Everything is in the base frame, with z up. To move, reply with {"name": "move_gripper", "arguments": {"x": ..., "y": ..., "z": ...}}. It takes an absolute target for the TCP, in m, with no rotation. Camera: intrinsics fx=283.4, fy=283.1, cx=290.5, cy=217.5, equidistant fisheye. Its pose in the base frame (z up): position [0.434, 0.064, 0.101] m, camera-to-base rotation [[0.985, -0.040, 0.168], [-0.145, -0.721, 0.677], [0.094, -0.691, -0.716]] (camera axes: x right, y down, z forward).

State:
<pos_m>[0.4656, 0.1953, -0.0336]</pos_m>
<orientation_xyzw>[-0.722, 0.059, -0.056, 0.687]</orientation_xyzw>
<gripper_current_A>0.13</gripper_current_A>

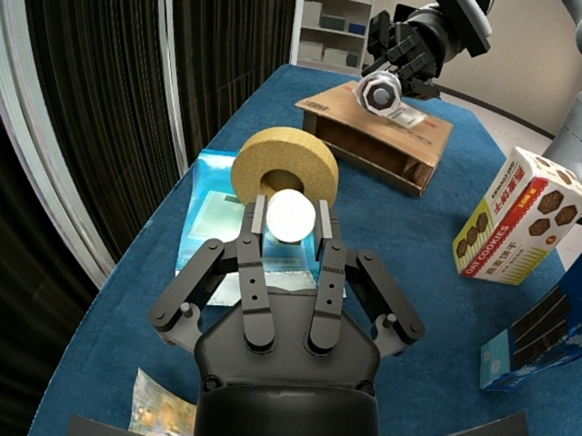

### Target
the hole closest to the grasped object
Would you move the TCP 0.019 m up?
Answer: {"name": "move_gripper", "arguments": {"x": 0.4656, "y": 0.1953, "z": -0.0146}}
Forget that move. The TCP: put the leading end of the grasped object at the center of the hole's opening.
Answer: {"name": "move_gripper", "arguments": {"x": 0.4655, "y": 0.2280, "z": -0.0401}}
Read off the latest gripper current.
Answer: 0.13 A
